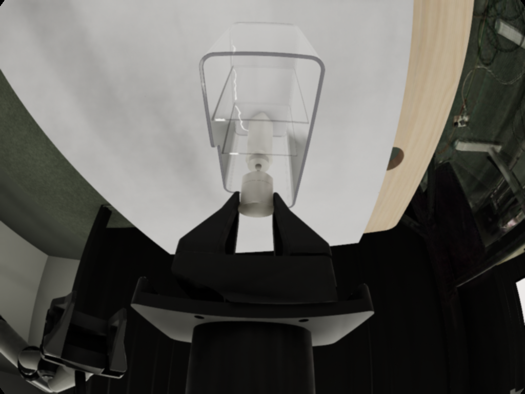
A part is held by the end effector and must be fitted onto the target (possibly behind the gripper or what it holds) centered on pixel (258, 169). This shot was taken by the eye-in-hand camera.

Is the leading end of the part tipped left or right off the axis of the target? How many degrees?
0°
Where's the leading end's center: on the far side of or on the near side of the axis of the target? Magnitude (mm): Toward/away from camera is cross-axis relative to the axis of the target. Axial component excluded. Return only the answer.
8.6 mm to the near side
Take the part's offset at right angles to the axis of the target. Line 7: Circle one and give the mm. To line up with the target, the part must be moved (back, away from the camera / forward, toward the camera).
Back, away from the camera, 8.6 mm
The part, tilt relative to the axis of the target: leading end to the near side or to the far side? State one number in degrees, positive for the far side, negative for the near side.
-10
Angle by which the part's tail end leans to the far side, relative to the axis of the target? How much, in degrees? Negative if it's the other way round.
10
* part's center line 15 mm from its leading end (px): x=256, y=196
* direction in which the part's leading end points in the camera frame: [0.02, -0.89, 0.45]
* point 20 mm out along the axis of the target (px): x=257, y=187
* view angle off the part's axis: 59°
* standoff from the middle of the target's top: 19.2 mm
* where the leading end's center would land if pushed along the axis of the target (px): x=258, y=162
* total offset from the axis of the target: 8.6 mm
